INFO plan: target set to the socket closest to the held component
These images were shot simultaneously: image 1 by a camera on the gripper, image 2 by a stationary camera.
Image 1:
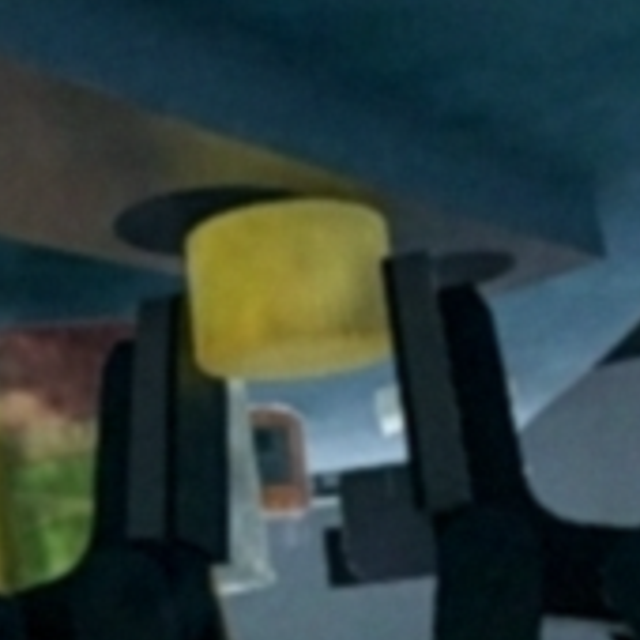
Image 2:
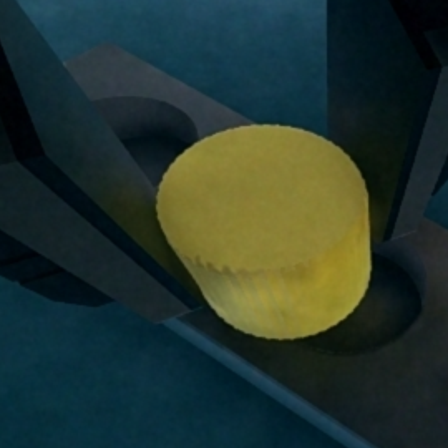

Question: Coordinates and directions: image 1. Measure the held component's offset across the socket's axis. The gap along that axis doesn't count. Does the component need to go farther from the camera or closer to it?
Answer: Closer to the camera, by 3.3 mm.

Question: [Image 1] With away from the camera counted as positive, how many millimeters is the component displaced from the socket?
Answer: 3.3 mm

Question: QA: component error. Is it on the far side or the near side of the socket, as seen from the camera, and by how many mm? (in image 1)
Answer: Far side, 3.3 mm

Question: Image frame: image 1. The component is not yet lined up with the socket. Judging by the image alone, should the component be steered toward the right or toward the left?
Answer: Toward the left
